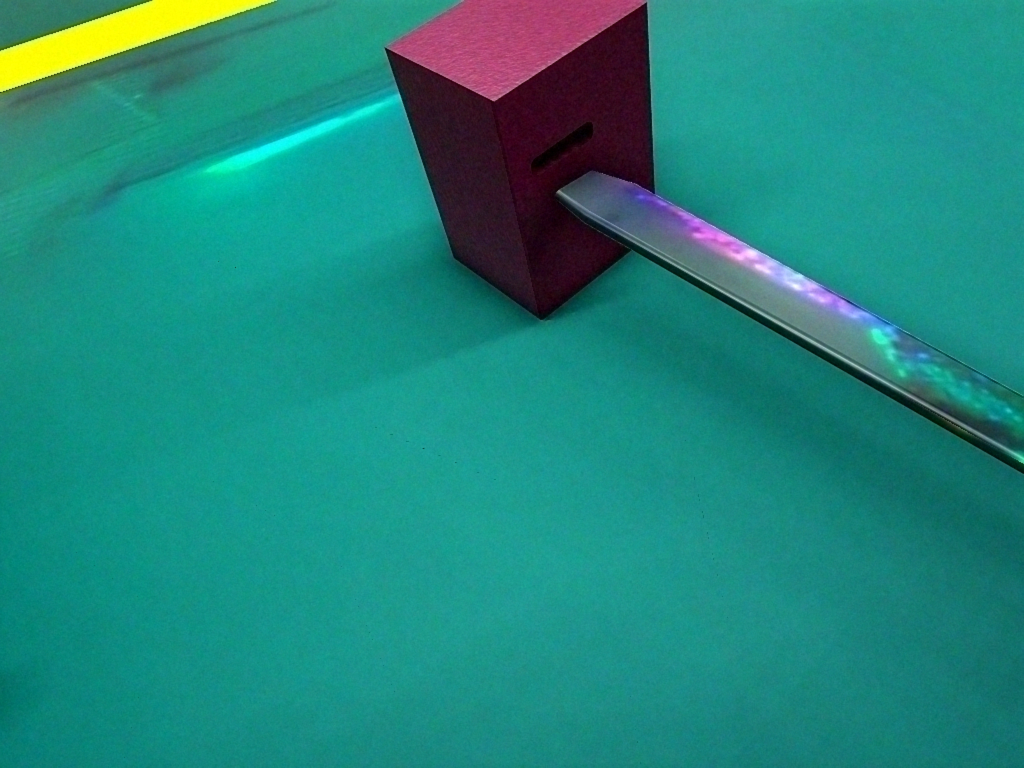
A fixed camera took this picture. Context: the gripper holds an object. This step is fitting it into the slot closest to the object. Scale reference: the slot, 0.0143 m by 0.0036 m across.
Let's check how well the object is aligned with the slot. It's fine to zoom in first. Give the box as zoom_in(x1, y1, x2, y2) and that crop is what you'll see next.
zoom_in(380, 10, 790, 420)
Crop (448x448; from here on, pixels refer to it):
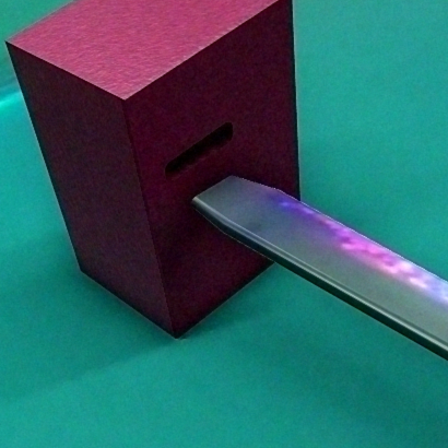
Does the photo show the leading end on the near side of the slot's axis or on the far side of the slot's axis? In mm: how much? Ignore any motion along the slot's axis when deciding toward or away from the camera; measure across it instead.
3.7 mm to the far side
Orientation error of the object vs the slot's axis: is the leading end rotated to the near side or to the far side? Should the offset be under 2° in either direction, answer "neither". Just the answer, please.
Near side
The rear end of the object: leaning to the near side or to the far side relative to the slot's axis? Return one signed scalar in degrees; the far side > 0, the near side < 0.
5.6
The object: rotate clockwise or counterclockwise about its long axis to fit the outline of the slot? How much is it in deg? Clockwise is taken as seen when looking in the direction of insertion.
9.8° counterclockwise
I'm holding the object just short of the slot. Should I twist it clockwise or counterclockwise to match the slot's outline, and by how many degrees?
Counterclockwise, 9.8 degrees.
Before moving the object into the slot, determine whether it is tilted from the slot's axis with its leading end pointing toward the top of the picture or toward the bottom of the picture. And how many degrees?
0.7° up
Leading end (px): [212, 190]
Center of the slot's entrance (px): [199, 152]
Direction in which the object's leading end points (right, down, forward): [-0.70, -0.54, 0.48]
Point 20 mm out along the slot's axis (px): [296, 201]
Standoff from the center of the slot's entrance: 2.8 mm
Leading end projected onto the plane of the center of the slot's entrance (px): [200, 183]
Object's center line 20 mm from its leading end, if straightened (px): [308, 242]
